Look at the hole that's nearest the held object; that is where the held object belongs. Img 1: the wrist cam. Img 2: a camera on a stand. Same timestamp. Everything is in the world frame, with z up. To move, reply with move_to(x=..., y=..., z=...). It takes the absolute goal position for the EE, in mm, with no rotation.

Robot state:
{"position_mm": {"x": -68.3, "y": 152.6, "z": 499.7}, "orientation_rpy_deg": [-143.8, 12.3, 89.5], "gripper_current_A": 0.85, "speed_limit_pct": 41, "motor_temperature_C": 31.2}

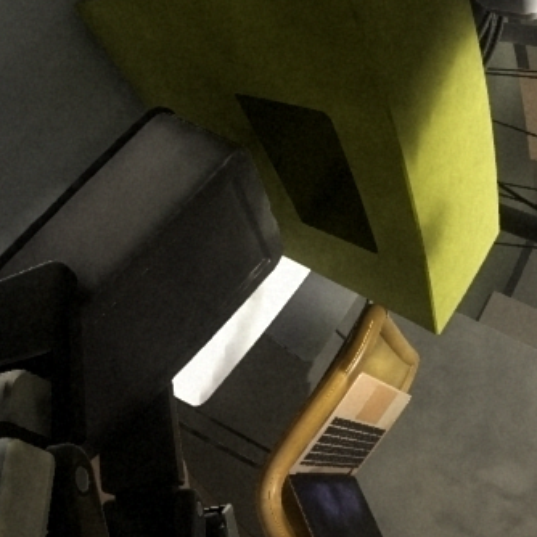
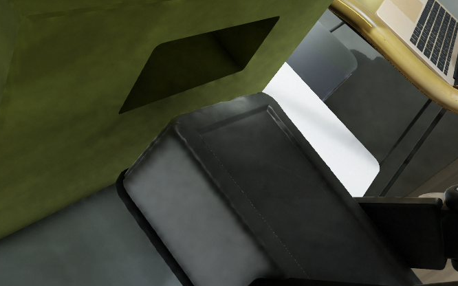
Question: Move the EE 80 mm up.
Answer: move_to(x=-68.3, y=152.6, z=579.7)
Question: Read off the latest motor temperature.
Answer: 31.2 C
